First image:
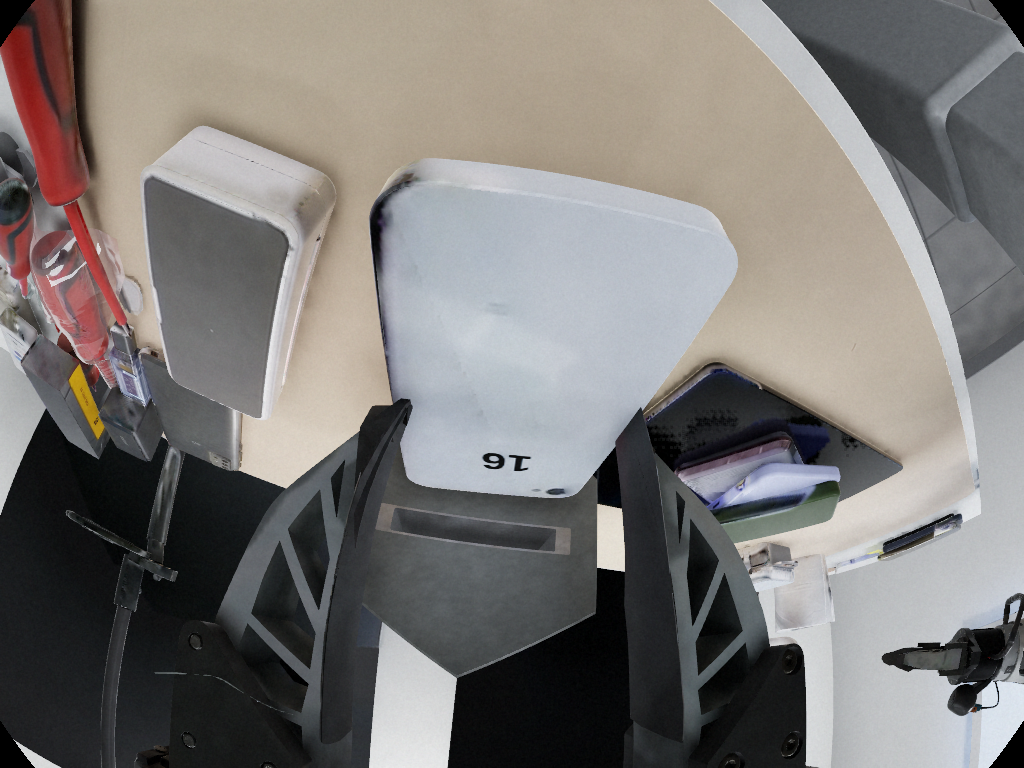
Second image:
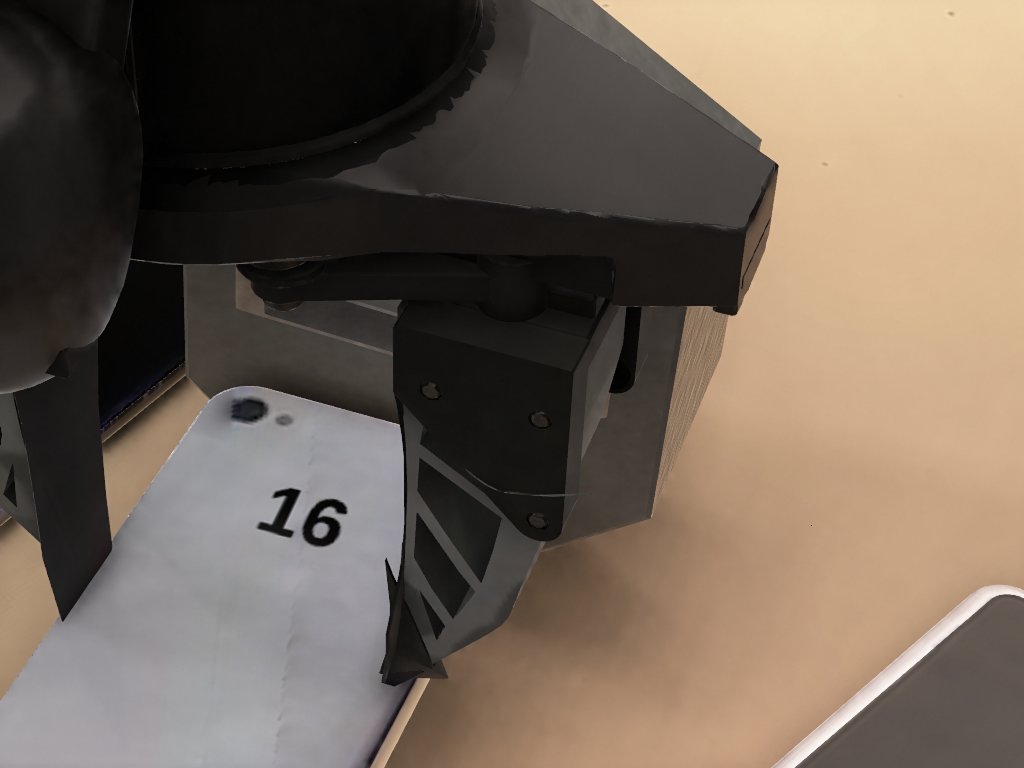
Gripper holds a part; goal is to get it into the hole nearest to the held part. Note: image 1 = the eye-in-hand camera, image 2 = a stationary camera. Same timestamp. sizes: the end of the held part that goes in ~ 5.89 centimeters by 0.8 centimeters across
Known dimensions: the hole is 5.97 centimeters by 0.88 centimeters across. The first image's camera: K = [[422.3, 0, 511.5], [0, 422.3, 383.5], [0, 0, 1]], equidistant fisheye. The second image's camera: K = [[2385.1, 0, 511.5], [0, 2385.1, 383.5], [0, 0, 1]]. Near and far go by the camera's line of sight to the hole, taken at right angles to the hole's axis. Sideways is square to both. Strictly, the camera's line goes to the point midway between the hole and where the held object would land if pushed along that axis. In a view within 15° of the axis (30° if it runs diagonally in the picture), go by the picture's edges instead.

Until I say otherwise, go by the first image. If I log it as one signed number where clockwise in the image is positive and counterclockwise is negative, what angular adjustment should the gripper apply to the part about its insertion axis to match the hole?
3°

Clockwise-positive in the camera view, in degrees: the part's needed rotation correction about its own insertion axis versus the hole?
3°
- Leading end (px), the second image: (375, 432)
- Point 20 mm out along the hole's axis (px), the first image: (476, 514)
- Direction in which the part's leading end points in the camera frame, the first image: [-0.14, 0.56, 0.81]
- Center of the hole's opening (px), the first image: (473, 531)

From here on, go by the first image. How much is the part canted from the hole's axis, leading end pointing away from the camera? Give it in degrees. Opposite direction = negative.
0
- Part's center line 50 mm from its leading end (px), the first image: (511, 411)

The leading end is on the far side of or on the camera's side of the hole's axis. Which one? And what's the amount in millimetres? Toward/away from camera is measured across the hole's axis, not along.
Far side, 16.1 mm

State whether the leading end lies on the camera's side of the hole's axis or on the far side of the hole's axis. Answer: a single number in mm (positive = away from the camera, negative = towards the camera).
16.1
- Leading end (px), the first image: (491, 483)
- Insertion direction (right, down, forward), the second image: [0.33, -0.63, 0.70]
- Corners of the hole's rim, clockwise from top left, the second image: (264, 277), (581, 371), (576, 407), (264, 314)
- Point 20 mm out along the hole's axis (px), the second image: (378, 414)
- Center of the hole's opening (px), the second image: (419, 342)

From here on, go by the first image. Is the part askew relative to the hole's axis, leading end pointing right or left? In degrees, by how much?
Left, 1°
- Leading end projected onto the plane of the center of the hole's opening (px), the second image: (394, 399)
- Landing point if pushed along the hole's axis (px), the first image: (489, 492)
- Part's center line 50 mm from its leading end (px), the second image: (260, 625)
